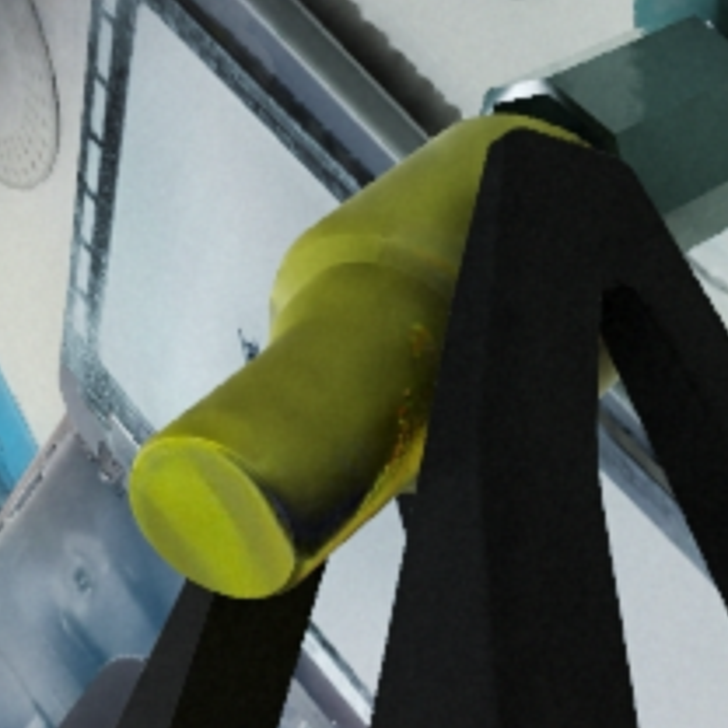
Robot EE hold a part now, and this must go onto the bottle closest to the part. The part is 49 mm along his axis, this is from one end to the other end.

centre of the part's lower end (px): [538, 246]
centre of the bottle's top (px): [550, 190]
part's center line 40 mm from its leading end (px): [283, 463]
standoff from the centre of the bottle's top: 3 mm
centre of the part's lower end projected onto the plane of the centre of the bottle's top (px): [562, 233]
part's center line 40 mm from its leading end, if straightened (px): [203, 419]
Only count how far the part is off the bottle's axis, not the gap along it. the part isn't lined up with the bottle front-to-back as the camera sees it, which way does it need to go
forward, toward the camera
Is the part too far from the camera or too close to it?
Too far from the camera, by 1 mm.
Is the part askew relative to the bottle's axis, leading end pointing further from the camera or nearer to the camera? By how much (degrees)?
further, 10.8 degrees
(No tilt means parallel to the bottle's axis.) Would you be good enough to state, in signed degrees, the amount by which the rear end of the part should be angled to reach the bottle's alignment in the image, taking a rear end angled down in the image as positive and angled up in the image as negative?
-8.4°
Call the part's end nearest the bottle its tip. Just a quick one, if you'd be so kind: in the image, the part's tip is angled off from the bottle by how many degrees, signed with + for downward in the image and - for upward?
-8.4°
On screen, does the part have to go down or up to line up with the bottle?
Up
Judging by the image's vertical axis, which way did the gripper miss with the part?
Down
